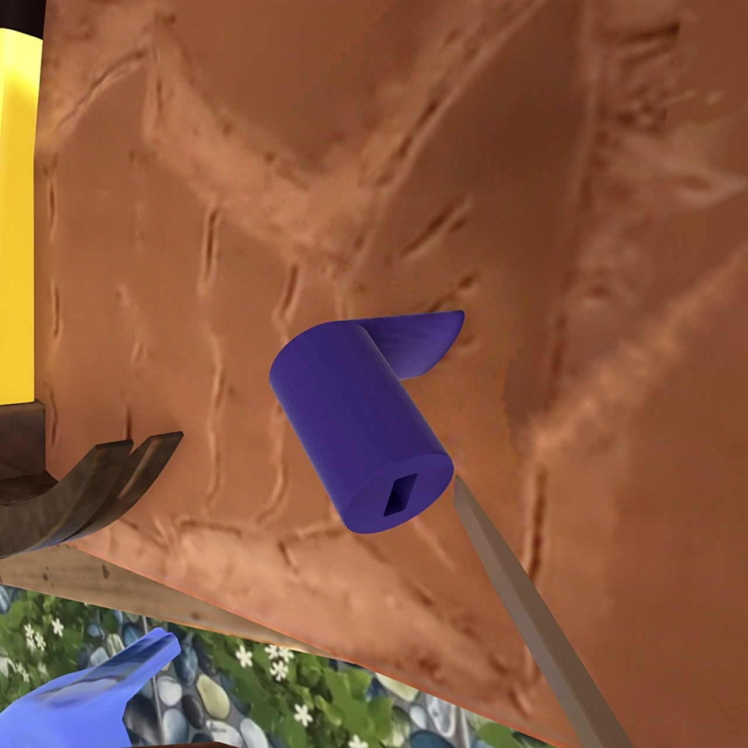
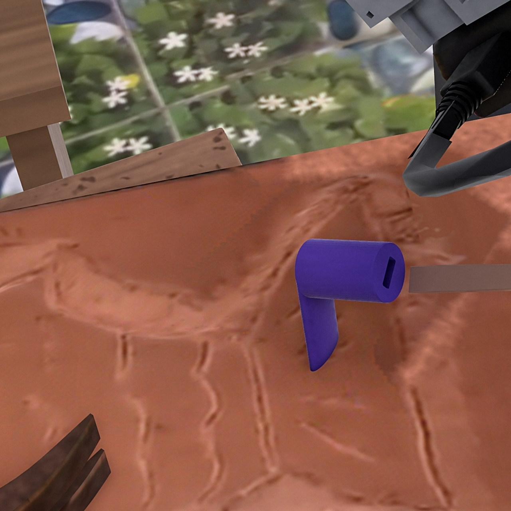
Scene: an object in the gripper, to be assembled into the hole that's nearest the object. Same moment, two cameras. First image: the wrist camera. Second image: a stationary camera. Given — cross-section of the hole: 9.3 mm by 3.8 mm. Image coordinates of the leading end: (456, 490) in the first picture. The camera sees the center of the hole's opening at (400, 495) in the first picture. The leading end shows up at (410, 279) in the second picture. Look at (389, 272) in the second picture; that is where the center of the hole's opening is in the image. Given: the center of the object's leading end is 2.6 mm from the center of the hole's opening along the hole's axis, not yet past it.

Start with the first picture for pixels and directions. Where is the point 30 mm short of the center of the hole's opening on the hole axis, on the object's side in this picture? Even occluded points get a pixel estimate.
(514, 687)

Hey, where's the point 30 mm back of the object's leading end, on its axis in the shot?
(569, 681)

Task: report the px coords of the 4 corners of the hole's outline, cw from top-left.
(394, 479), (418, 472), (404, 509), (382, 517)

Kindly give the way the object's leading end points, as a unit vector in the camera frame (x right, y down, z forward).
[-0.39, -0.67, 0.63]

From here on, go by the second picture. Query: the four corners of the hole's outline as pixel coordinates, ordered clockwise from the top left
(389, 255), (395, 260), (388, 289), (382, 284)

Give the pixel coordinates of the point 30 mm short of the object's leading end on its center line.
(497, 277)

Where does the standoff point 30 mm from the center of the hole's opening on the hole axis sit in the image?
(479, 277)

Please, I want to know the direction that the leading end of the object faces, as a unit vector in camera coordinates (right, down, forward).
[-0.76, 0.03, 0.65]

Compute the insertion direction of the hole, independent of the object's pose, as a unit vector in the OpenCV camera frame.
[-0.79, -0.04, 0.61]

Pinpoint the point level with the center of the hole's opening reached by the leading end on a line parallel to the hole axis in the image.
(402, 279)

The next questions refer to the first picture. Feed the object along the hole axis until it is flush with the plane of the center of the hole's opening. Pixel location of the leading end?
(447, 476)

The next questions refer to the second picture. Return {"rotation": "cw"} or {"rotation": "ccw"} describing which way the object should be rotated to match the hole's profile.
{"rotation": "cw"}

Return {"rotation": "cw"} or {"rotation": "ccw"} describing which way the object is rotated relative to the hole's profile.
{"rotation": "ccw"}

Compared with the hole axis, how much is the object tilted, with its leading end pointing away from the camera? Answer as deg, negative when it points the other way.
3

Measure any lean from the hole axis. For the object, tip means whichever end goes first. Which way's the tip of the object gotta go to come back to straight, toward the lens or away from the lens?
Toward

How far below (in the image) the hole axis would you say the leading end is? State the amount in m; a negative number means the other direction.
0.0017

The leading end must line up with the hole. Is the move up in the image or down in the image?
up

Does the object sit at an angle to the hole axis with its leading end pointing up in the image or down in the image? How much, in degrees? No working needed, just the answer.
down, 4°

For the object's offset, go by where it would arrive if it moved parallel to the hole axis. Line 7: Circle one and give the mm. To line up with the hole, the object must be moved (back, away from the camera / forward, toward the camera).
Forward, toward the camera, 7.6 mm

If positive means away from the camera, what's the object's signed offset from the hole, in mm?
+7.6 mm
